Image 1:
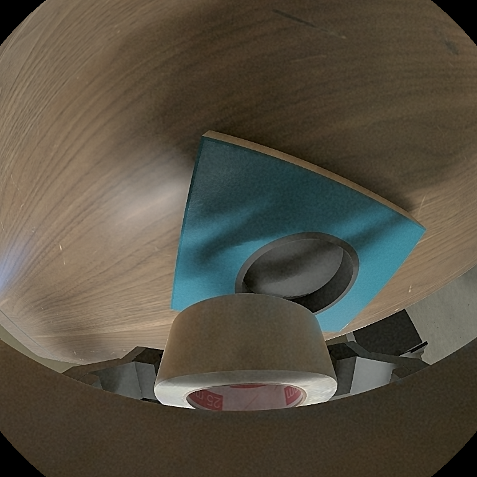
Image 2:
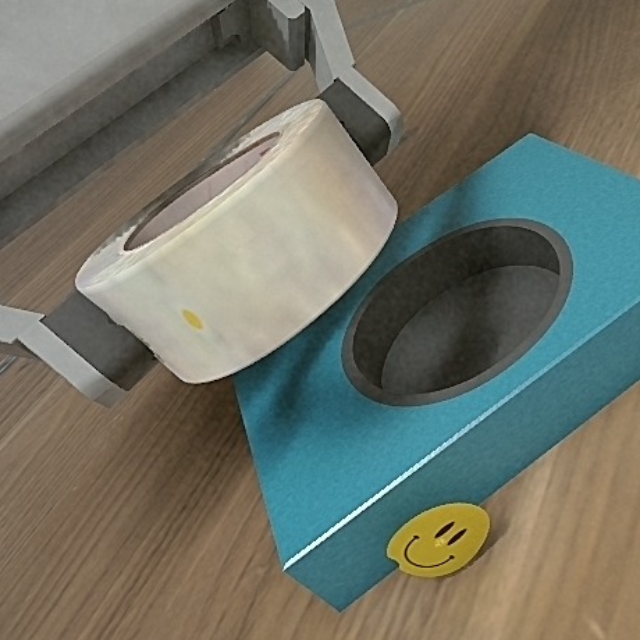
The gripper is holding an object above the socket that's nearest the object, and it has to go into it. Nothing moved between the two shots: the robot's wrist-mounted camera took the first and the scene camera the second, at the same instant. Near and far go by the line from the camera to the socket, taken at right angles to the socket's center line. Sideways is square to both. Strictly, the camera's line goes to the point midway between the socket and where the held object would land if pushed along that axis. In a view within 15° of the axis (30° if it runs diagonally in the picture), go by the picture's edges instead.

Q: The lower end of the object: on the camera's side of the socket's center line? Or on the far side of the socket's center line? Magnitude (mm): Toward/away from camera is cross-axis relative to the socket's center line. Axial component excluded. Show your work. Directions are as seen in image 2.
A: Image 2: leading end at (288,280), socket at (454,301)
Image 1: leading end at (245,346), socket at (299,286)
Let g be the gap along the axis, d the offset away from image 2's camera, and s the offset to the right in image 2
s ≈ -32.7 mm
In image 2 it looks 25.9 mm out along the axis: 0.82 g + 0.56 d + 0.06 s = 25.9
In image 1 it looks 20.0 mm out along the axis: 0.77 g - 0.49 d + 0.41 s = 20.0
Solving: g = 38.8 mm, d = -7.1 mm
=> Camera's side, 7.1 mm
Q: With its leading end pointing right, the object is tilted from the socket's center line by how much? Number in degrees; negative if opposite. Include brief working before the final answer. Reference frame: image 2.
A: Leading end at (288,280)
20 mm back along its center line: (231,216)
If it were straight, that would be at (235,216)
The difference has a component of 4.1 px left
At about 4.47 px/mm, that's 4.1 / 4.47 = 0.9 mm
Its rear end leans asin(0.9 / 20) = 3° that way, so its leading end points right
=> 3
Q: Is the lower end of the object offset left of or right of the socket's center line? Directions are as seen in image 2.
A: Left
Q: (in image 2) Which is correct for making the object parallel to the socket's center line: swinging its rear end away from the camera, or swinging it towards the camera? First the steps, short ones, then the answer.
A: Leading end at (288,280)
20 mm back along its center line: (231,216)
If it were straight, that would be at (235,216)
The difference has a component of 3.6 px away from the camera
At about 1.5 px/mm, that's 3.6 / 1.5 = 2.4 mm
Its rear end leans asin(2.4 / 20) = 7° that way, so its leading end points towards the camera
=> Towards
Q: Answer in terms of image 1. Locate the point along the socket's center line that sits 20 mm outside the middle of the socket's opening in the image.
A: (307,313)
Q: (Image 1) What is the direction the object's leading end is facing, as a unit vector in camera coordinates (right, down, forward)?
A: [0.00, -0.46, 0.89]
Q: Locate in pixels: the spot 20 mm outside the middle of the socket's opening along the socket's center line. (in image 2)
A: (422,251)
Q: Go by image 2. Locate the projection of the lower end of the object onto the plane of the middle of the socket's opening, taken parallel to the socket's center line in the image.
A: (370,379)
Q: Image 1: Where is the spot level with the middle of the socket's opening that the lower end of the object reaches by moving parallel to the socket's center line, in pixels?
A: (243,284)
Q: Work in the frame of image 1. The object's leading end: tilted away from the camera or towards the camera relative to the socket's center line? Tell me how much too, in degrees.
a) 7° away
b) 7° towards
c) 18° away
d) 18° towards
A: a
